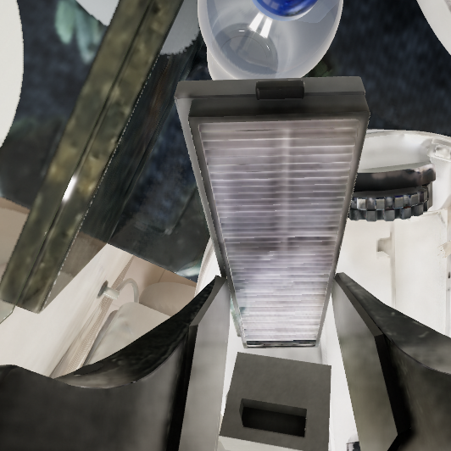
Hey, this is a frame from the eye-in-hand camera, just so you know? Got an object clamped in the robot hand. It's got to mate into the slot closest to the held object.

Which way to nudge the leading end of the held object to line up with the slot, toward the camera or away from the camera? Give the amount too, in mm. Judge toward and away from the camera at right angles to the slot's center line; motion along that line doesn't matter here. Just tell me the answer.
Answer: toward, 10.7 mm
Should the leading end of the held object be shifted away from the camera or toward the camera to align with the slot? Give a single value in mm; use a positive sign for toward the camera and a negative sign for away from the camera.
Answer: 10.7
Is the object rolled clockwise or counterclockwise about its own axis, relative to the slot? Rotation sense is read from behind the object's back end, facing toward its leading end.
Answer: counterclockwise
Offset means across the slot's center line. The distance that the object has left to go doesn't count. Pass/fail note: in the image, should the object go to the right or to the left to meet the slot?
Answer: To the left
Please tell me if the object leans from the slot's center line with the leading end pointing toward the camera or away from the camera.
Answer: away
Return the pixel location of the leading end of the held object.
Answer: (277, 336)
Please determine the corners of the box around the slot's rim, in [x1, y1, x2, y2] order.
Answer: [239, 399, 306, 436]
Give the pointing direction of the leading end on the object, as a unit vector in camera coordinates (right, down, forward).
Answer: [0.03, 0.65, 0.76]
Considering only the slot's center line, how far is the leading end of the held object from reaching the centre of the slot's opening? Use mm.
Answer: 103.1 mm
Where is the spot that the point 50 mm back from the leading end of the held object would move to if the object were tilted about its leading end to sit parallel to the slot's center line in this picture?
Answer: (275, 285)
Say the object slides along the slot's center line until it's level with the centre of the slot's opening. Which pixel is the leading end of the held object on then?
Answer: (279, 400)
